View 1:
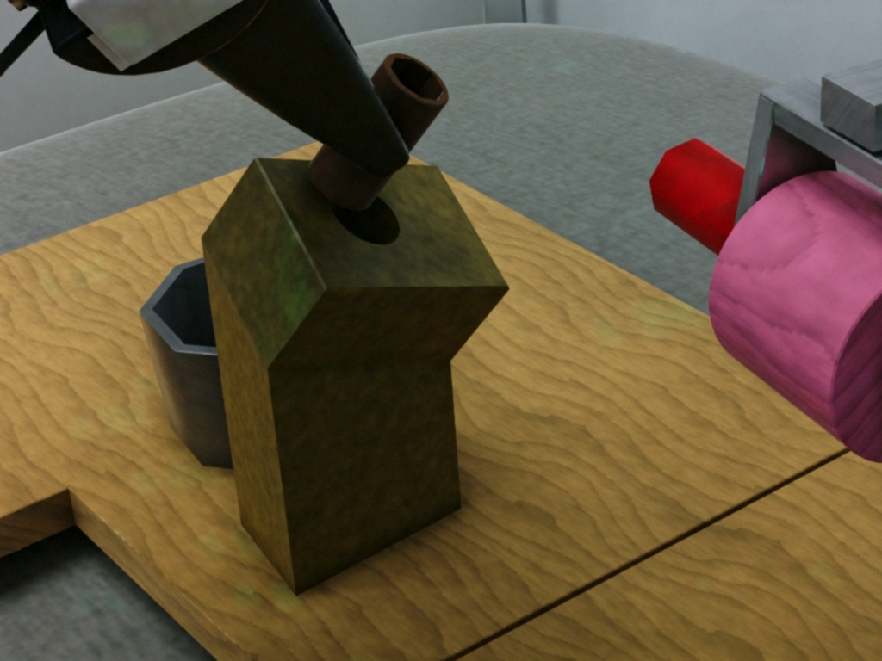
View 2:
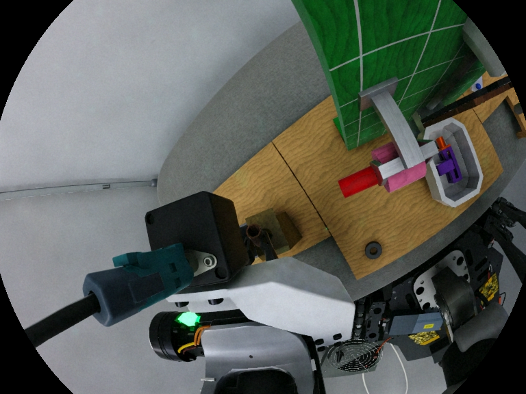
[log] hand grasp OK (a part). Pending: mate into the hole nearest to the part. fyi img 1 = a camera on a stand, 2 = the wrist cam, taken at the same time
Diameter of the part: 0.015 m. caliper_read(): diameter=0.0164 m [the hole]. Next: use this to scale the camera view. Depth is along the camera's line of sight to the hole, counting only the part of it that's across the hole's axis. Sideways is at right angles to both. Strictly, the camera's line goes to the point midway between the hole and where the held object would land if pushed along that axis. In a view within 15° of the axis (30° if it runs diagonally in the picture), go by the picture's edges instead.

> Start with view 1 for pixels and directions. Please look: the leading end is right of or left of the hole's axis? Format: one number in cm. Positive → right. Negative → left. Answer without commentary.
-0.77

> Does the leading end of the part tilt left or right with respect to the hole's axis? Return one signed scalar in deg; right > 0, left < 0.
-1

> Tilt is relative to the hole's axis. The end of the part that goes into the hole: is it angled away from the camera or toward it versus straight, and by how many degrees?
Toward the camera, 4°

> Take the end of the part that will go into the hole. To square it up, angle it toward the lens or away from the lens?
Away from the lens
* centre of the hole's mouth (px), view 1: x=364, y=214
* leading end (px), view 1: x=339, y=184
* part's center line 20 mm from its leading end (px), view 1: x=390, y=115
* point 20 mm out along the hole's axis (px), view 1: x=413, y=147
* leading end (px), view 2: x=261, y=240
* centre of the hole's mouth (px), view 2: x=265, y=235
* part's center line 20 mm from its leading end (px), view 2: x=256, y=234
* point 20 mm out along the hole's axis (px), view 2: x=261, y=229
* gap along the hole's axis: 0.23 cm
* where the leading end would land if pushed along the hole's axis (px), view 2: x=261, y=241
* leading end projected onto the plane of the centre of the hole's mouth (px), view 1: x=334, y=192
